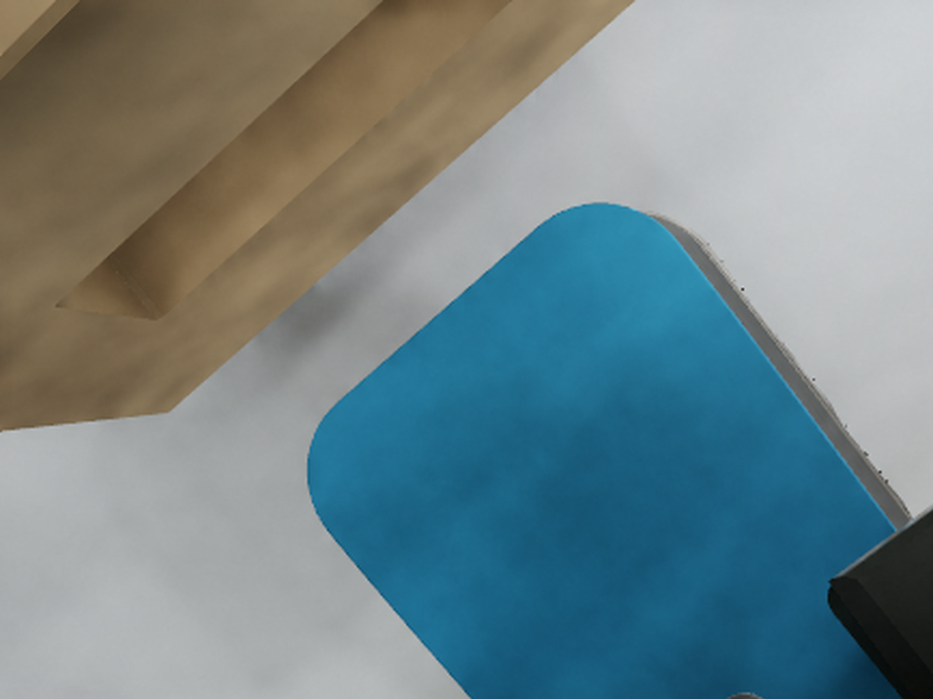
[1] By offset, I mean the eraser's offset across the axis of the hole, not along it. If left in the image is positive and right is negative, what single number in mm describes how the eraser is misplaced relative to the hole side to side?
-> -3.2 mm
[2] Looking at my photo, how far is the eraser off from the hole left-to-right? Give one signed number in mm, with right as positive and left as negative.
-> +3.2 mm
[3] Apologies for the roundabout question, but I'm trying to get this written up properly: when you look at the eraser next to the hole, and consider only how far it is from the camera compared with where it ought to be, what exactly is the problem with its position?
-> It's too far from the camera
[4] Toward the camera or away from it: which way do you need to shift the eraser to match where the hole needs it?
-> Toward
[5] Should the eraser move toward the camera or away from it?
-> toward
